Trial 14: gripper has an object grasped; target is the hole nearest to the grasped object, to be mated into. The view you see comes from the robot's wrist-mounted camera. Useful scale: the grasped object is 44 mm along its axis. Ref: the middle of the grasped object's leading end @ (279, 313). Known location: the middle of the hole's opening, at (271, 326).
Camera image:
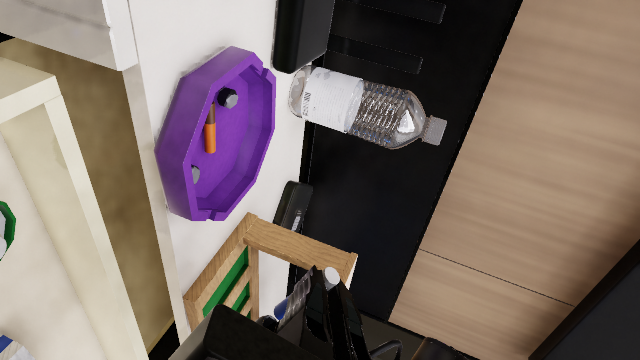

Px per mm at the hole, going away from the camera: 1.3
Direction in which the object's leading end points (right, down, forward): [-0.60, 0.58, 0.56]
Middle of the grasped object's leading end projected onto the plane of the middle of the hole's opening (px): (267, 321)
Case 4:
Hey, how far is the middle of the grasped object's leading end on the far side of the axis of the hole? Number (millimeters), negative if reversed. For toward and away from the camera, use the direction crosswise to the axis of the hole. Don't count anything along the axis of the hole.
-0.6
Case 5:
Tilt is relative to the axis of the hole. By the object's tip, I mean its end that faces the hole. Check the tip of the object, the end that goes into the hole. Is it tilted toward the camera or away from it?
Away from it
